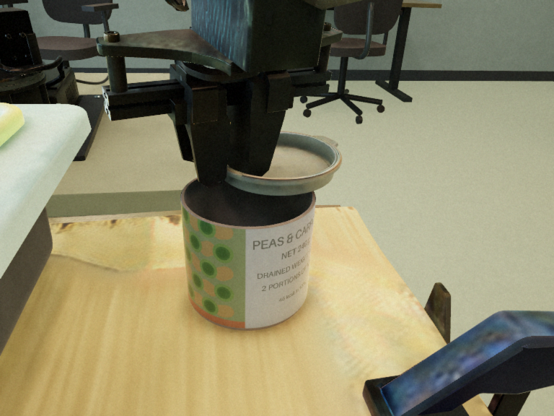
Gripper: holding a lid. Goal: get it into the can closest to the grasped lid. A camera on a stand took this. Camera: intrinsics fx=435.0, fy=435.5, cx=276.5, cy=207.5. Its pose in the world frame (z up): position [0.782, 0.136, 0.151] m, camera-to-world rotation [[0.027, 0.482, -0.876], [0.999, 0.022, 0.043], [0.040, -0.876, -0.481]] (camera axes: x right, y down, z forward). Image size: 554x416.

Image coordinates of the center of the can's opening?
(248, 193)
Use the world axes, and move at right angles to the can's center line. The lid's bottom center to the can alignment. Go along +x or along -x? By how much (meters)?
0.0229 m +x
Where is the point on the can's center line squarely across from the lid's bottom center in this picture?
(248, 188)
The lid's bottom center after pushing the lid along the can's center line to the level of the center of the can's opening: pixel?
(276, 173)
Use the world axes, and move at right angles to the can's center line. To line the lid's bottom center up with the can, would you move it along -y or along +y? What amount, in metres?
0.0136 m -y
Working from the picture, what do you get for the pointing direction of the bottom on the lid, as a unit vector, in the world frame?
[-0.02, 0.01, -1.00]
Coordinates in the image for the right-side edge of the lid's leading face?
(333, 170)
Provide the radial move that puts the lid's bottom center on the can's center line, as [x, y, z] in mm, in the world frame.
[22.9, -13.6, 0.0]
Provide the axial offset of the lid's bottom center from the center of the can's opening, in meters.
0.0026
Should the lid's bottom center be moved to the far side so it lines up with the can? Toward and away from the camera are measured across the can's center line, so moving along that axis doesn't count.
No
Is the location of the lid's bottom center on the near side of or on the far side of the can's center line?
Far side
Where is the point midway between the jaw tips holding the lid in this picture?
(226, 174)
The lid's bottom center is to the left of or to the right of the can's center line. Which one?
Right
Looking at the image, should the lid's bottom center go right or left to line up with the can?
Left
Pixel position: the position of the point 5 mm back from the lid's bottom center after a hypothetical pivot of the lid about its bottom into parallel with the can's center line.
(277, 160)
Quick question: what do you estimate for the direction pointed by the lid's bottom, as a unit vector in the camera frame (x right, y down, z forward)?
[-0.03, 0.87, 0.50]
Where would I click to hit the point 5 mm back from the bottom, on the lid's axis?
(277, 160)
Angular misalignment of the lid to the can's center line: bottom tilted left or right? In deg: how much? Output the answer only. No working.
0.7° right
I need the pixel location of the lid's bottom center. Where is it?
(276, 169)
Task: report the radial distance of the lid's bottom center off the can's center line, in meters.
0.0266
